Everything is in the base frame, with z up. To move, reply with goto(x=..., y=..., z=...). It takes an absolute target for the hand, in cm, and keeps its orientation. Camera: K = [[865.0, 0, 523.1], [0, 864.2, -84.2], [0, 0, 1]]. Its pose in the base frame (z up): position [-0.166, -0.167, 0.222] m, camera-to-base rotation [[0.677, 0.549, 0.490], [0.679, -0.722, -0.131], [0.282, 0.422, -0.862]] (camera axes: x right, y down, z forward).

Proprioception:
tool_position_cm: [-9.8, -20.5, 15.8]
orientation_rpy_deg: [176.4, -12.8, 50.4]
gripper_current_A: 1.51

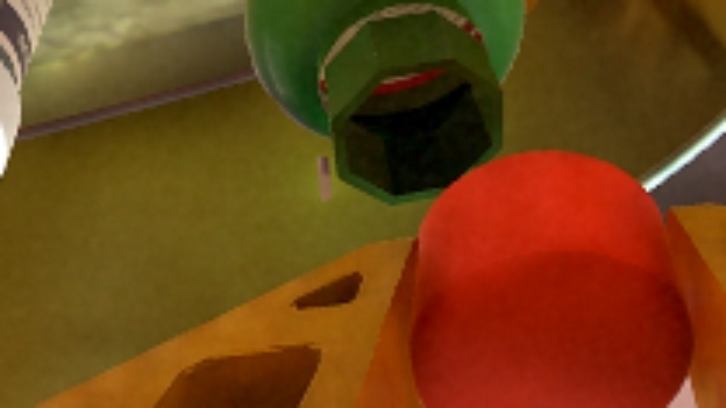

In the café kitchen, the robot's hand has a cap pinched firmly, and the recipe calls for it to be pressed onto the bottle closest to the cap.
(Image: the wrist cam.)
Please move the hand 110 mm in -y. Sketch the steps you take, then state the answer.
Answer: Now at [-9.8, -20.5, 15.8]
Move by [0.0, -11.0, 0.0]
x: -9.8 + 0.0 = -9.8
y: -20.5 - 11.0 = -31.5
z: 15.8 + 0.0 = 15.8
=> goto(x=-9.8, y=-31.5, z=15.8)
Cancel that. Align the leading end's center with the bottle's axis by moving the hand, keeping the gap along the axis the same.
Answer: goto(x=-10.9, y=-20.9, z=15.8)
